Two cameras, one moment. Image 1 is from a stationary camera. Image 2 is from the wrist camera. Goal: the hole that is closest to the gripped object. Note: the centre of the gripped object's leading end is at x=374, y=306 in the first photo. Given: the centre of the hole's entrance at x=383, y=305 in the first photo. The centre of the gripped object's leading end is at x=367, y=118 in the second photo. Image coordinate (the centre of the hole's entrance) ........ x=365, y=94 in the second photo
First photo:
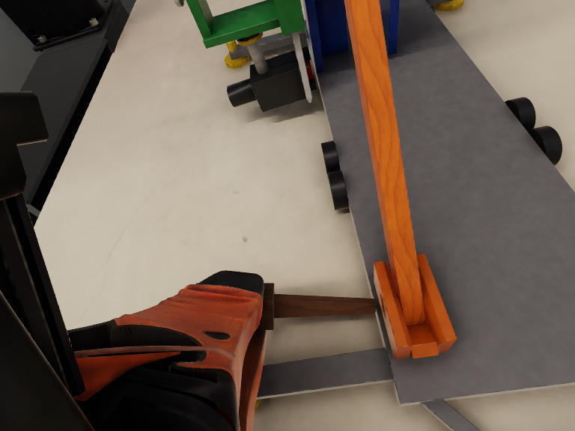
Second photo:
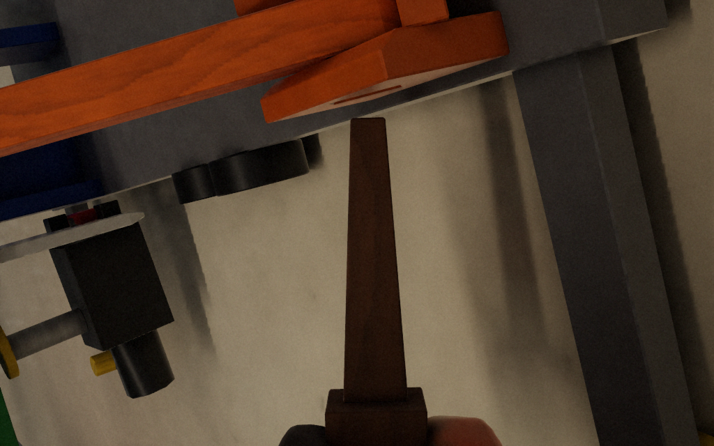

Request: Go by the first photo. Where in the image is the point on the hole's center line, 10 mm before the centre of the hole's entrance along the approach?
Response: x=358, y=310
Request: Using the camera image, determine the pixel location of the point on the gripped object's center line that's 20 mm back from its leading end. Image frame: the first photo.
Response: x=324, y=306
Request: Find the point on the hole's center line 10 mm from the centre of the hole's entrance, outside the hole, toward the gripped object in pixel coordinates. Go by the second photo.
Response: x=384, y=163
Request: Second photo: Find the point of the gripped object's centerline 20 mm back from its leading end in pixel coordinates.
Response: x=371, y=260
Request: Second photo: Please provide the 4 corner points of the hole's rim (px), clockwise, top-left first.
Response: x=332, y=102, x=394, y=85, x=396, y=86, x=337, y=103
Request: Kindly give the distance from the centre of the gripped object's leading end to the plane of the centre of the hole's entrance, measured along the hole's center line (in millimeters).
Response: 3.3
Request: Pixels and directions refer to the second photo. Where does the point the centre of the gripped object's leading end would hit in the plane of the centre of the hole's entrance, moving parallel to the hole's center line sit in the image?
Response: x=361, y=95
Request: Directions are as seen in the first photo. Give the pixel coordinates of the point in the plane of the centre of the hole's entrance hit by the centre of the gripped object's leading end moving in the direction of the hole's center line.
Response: x=383, y=304
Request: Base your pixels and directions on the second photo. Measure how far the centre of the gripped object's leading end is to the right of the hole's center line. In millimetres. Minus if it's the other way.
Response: -0.5
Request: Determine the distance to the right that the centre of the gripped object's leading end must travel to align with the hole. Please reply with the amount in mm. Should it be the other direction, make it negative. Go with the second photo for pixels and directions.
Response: +0.5
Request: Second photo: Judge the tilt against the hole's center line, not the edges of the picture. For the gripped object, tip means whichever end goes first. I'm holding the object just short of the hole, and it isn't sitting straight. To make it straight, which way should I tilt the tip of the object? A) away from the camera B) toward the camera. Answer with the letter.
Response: B
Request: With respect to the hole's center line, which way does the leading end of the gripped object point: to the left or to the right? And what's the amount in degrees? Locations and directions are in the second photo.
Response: 14° right
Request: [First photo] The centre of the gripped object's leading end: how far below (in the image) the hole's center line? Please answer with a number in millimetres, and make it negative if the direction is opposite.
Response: -0.3
